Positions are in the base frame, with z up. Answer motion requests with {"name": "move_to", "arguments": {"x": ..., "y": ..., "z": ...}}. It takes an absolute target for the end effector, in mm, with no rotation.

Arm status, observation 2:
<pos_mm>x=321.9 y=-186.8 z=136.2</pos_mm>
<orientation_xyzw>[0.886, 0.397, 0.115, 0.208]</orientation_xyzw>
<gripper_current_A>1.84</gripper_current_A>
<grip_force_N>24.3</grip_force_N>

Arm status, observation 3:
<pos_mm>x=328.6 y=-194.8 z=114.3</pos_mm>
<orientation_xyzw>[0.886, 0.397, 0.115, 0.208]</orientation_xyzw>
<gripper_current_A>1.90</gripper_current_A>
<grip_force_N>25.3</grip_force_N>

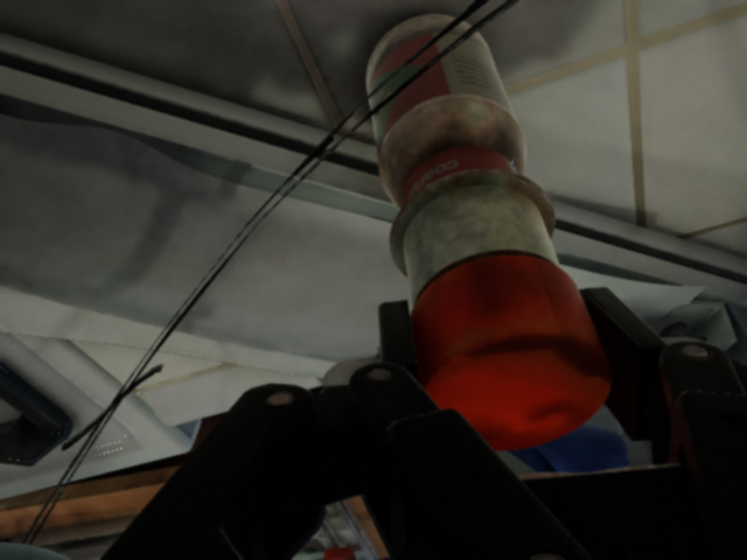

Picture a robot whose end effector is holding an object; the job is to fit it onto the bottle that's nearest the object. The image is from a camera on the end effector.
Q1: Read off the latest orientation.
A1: [0.886, 0.397, 0.115, 0.208]
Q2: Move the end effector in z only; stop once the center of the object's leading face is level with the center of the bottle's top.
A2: {"name": "move_to", "arguments": {"x": 328.6, "y": -194.8, "z": 112.1}}
